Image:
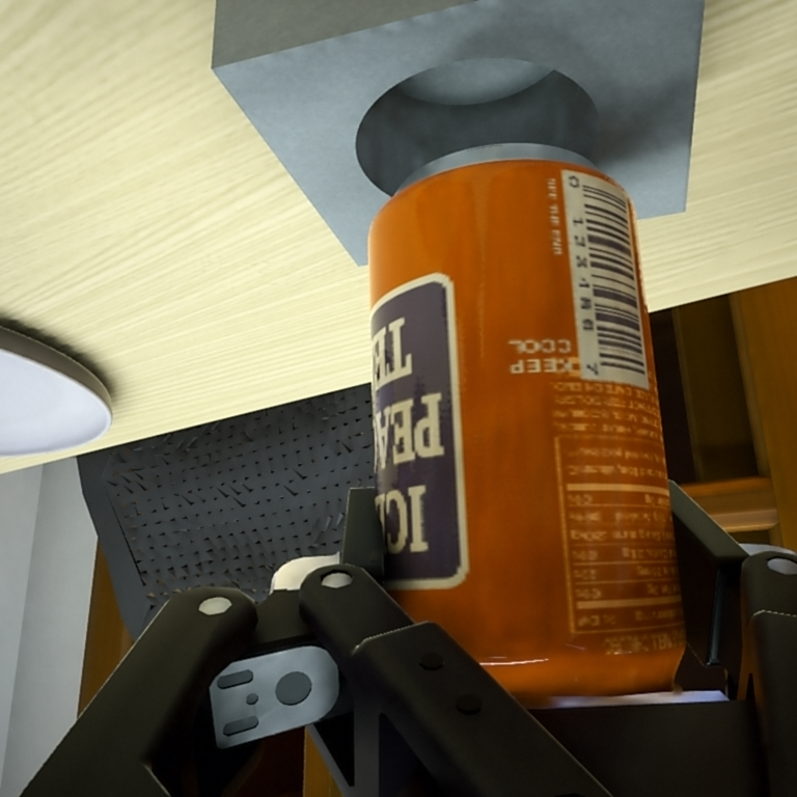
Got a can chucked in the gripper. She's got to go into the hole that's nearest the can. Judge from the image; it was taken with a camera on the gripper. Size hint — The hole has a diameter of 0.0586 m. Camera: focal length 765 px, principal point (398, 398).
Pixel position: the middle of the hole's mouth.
(475, 147)
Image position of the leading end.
(496, 199)
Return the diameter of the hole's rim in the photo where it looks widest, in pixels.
246 px
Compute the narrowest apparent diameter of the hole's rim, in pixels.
153 px
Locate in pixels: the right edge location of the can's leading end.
(605, 188)
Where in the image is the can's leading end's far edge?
(498, 243)
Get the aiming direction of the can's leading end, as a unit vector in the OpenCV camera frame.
[-0.04, -0.97, 0.23]
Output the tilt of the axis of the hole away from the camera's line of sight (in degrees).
53.5°
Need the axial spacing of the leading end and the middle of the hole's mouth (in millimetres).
21.3 mm
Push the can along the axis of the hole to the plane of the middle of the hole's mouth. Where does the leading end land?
(491, 119)
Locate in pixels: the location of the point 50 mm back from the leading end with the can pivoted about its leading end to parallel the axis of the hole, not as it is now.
(511, 414)
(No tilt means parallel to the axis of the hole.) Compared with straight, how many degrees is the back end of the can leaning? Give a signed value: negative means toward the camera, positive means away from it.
+5.4°
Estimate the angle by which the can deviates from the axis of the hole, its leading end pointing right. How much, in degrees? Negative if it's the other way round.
-0.2
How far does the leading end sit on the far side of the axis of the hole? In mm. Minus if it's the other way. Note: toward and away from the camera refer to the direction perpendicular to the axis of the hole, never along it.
-9.6
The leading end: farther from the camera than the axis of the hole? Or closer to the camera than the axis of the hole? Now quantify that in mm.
closer, 9.6 mm
